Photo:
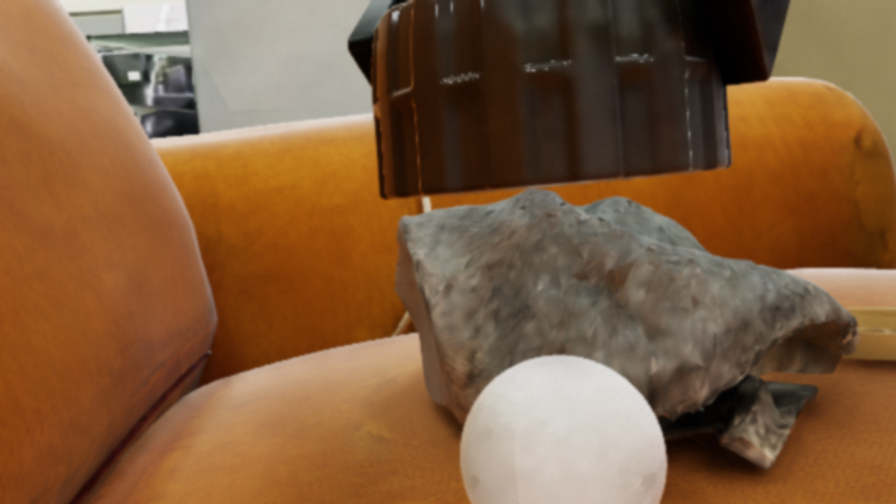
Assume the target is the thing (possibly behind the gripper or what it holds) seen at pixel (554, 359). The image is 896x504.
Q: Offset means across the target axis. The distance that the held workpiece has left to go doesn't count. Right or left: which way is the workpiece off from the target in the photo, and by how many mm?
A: Right, 1.2 mm
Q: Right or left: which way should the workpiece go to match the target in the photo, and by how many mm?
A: Left, 1.2 mm
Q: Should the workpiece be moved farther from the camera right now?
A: No
